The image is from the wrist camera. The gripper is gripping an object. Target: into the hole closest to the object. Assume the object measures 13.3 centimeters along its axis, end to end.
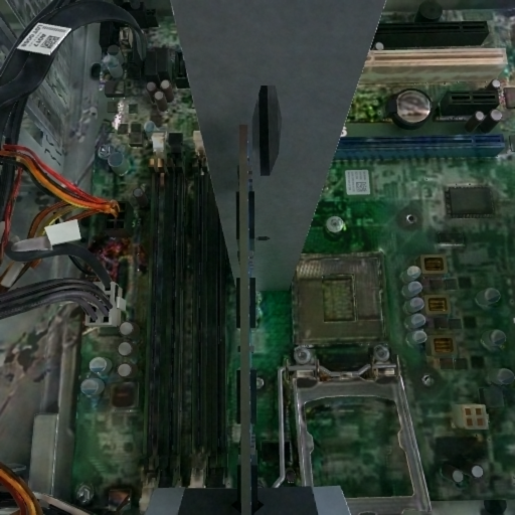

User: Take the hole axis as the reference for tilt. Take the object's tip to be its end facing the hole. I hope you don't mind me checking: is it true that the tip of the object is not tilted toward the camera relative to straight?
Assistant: No
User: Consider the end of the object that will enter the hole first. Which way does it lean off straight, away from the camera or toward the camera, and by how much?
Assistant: Toward the camera, 3.9°
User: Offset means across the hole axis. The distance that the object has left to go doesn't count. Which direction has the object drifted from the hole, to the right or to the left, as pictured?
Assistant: It has drifted to the left.
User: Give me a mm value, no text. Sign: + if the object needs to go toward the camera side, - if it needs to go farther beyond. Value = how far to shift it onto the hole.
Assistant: 6
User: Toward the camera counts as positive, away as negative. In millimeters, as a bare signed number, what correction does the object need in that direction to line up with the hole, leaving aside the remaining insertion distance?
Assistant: 6
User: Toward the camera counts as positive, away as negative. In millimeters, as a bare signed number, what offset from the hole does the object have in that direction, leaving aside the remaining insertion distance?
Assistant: -6
